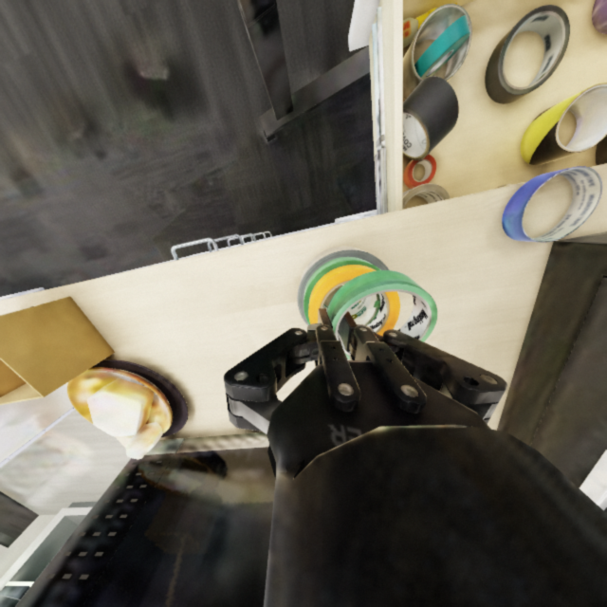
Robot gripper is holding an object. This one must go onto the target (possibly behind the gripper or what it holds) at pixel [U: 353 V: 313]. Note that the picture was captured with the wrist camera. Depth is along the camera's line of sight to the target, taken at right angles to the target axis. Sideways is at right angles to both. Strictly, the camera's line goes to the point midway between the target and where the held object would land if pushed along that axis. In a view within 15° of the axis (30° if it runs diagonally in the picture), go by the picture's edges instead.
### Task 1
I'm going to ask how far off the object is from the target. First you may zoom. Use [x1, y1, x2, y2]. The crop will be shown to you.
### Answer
[270, 150, 490, 370]
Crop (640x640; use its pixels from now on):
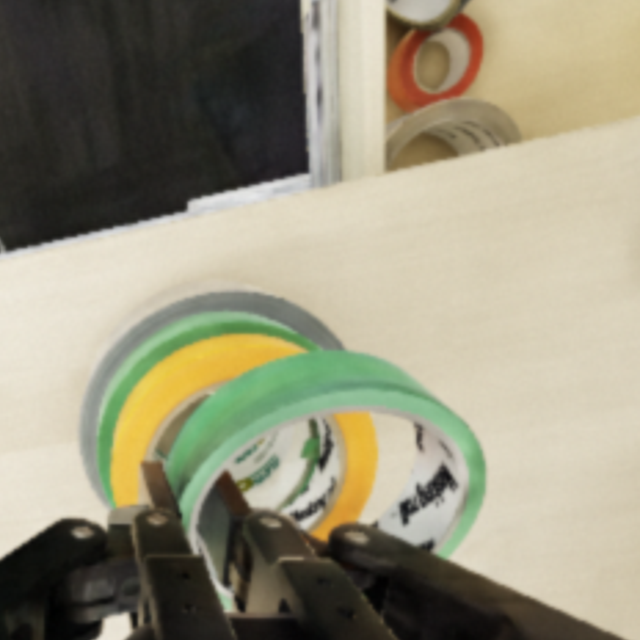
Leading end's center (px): x=297, y=475
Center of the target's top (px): x=242, y=476
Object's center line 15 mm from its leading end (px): x=313, y=503
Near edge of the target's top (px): x=177, y=366
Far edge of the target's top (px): x=298, y=570
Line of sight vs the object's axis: 41 degrees
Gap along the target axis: 29.0 mm
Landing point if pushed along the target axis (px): x=274, y=442
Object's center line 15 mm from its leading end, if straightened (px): x=312, y=496
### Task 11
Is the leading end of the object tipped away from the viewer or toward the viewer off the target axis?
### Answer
Toward
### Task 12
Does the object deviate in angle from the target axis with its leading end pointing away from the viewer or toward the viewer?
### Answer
Toward
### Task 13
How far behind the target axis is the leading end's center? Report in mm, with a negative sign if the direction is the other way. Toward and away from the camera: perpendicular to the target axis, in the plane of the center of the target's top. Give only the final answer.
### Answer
-6.9
